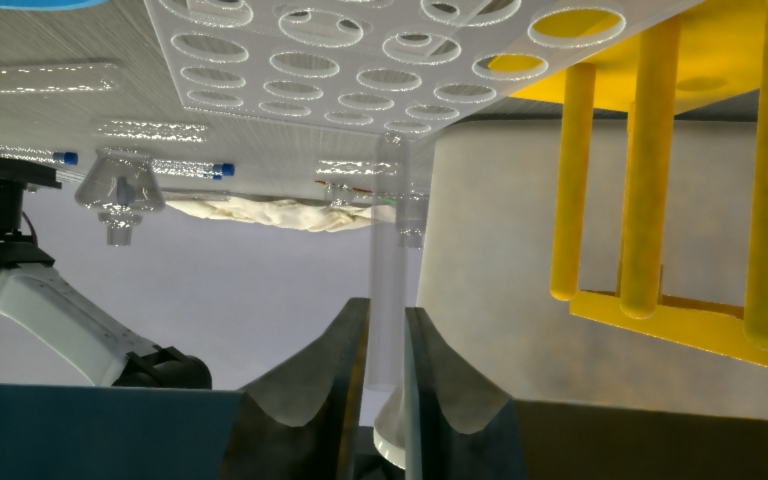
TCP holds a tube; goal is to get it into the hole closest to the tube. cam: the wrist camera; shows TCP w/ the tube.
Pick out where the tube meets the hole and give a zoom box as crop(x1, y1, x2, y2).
crop(310, 100, 470, 260)
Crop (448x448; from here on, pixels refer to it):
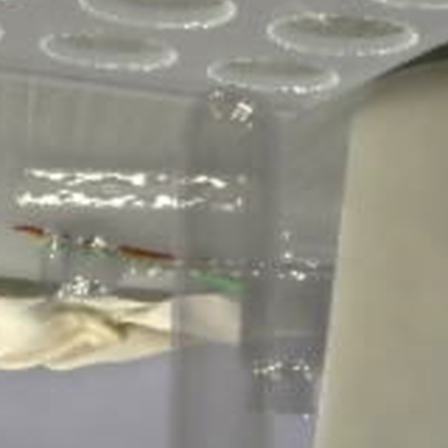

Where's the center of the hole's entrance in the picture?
(273, 76)

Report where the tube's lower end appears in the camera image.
(233, 87)

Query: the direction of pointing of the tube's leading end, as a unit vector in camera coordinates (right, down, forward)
[0.04, -1.00, 0.09]

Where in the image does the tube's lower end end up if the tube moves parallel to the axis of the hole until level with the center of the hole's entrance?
(234, 78)

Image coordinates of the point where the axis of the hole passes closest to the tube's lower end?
(273, 86)

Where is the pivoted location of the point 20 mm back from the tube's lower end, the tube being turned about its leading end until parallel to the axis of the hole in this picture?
(221, 266)

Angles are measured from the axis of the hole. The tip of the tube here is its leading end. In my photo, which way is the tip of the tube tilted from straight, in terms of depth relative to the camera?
Away from the camera

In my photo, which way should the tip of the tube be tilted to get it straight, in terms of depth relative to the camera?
Toward the camera

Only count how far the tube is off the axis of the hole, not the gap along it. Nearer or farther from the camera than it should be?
farther

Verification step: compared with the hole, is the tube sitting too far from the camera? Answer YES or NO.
YES

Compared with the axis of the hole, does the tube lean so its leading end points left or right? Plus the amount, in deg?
2° left

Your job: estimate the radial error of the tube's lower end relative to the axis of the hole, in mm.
4.8
